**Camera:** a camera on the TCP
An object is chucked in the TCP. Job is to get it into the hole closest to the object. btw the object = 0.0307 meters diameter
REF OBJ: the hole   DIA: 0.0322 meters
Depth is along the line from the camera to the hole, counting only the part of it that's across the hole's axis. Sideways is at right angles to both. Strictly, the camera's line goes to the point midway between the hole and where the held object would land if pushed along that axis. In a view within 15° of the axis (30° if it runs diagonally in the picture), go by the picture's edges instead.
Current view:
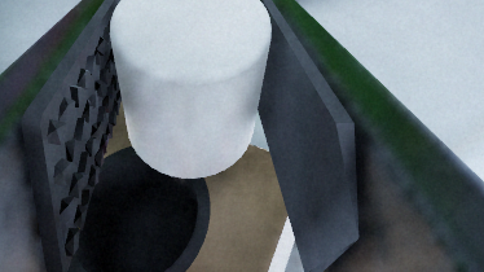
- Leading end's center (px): (190, 120)
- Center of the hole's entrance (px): (134, 212)
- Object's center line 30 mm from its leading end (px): (190, 32)
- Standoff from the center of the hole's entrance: 15.9 mm
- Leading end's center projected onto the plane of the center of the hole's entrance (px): (201, 154)
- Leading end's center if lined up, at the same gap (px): (114, 182)
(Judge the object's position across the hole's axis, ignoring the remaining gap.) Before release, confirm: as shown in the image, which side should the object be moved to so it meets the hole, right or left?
Left
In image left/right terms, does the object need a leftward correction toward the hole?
Yes
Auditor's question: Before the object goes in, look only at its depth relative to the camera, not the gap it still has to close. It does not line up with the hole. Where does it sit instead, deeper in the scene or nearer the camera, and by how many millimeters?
Deeper in the scene, 5.3 mm
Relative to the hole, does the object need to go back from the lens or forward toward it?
Forward toward the lens, 5.3 mm.
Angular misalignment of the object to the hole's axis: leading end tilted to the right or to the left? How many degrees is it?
Left, 8.8 deg
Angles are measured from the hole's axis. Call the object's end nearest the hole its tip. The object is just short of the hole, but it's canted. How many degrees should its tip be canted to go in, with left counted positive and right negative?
-8.8°
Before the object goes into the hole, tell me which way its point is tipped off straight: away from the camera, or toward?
Away
